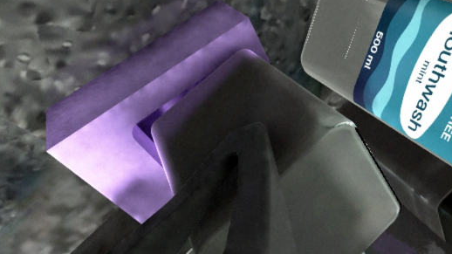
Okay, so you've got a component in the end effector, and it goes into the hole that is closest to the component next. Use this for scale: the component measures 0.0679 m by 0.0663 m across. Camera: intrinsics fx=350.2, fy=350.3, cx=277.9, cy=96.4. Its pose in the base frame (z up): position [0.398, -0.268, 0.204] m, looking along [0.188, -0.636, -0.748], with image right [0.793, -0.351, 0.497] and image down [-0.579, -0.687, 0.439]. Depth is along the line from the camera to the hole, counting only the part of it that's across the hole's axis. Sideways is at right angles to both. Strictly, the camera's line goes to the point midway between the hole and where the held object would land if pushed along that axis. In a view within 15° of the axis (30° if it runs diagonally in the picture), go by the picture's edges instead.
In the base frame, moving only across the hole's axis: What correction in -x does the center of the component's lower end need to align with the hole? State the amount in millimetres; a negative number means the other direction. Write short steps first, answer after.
Move right ≈ -11.8 mm, along [1.00, 0.01, 0.00]
Move away from the camera ≈ 3.8 mm, along [0.01, -1.00, 0.00]
x: -11.8 × 1.0 + 3.8 × 0.01 = -11.8 mm
So: 11.8
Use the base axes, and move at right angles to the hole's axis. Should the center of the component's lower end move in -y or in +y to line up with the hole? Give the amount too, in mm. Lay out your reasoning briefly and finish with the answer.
Move right ≈ -11.8 mm, along [1.00, 0.01, 0.00]
Move away from the camera ≈ 3.8 mm, along [0.01, -1.00, 0.00]
y: -11.8 × 0.01 + 3.8 × -1.0 = -3.9 mm
So: 3.9 mm -y
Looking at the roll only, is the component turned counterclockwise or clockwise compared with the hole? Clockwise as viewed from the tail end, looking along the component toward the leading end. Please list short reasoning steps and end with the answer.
Across its leading end, its midline runs from (188, 166) to (278, 87)
Matched to the hole, that would run from (183, 162) to (281, 91)
So it's rolled about 7° counterclockwise
So: counterclockwise
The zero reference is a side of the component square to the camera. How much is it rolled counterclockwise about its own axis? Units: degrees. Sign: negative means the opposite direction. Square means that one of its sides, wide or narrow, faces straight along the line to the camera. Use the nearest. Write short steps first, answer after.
Across its leading end, its midline runs from (188, 166) to (278, 87)
Square to the camera, that would run from (185, 164) to (280, 89)
So it's rolled about 4° counterclockwise
So: 4
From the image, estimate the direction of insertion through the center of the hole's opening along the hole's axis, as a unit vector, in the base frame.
[0.00, 0.00, -1.00]
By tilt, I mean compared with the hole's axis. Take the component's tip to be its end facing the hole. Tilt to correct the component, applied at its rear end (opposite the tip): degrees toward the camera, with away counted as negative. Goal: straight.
-5°
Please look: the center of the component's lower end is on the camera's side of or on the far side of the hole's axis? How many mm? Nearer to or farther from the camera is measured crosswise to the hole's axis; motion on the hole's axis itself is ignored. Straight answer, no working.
3.8 mm to the camera's side
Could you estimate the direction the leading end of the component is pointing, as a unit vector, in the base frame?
[0.01, -0.09, -1.00]
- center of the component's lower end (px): (234, 125)
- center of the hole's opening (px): (213, 133)
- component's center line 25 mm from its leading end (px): (251, 148)
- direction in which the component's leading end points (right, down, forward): [-0.46, -0.38, 0.80]
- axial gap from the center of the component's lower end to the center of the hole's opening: 10.4 mm
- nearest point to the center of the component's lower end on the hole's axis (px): (220, 142)
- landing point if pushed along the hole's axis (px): (226, 116)
